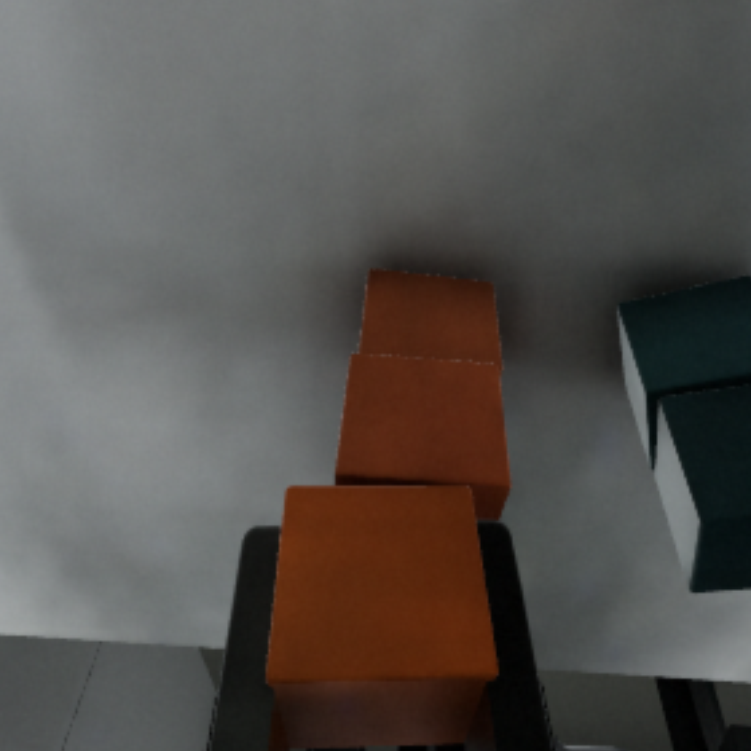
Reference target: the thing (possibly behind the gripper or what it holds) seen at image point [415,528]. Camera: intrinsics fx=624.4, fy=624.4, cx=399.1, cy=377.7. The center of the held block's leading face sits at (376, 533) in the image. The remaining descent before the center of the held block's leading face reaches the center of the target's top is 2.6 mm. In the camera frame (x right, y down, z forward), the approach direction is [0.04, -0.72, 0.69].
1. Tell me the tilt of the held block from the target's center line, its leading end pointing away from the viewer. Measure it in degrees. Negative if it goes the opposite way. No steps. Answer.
2
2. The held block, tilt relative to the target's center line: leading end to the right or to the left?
left
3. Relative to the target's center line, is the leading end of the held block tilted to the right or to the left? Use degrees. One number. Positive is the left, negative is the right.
5
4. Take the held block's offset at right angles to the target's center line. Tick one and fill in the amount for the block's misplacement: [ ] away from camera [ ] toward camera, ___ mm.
Toward camera, 2.4 mm
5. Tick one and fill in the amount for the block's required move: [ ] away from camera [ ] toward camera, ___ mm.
Away from camera, 2.4 mm
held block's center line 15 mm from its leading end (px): (378, 631)
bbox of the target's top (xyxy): [332, 474, 514, 572]
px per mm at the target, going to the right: 6.4
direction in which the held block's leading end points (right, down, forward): [-0.05, -0.70, 0.71]
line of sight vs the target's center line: 60°
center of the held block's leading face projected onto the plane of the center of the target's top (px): (377, 517)
